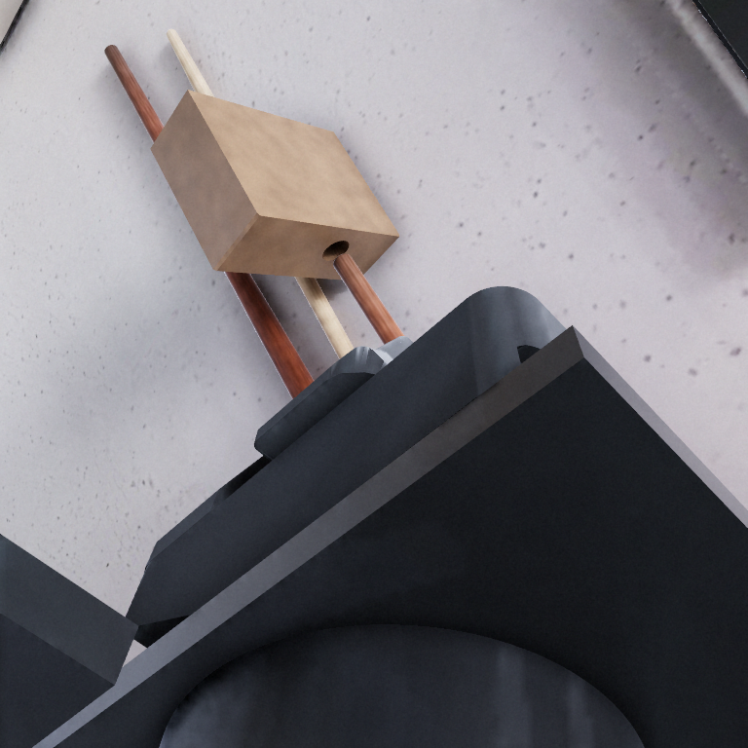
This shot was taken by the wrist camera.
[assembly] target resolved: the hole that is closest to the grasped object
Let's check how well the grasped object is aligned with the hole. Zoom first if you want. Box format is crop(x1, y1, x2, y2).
crop(300, 230, 430, 360)
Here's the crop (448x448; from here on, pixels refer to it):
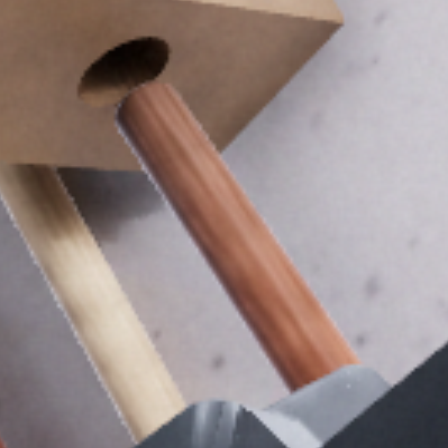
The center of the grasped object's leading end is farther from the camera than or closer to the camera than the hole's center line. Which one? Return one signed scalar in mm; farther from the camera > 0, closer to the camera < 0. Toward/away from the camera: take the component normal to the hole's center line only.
-0.2
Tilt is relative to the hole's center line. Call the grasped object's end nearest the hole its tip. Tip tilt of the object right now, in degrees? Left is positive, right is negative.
+2°
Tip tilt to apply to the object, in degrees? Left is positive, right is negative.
-2°
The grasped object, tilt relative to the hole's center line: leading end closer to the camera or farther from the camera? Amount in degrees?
5 degrees closer
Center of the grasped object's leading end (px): (138,97)
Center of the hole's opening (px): (123,71)
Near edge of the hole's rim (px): (110,49)
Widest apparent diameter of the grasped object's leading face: 69 px
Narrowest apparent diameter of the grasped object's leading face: 27 px
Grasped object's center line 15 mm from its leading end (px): (250,266)
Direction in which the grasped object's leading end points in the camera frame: [-0.52, -0.81, 0.26]
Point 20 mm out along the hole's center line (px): (258,295)
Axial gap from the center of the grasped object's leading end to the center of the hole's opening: 2.5 mm
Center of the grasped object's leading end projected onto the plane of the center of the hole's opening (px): (122,70)
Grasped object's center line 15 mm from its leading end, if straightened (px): (239,264)
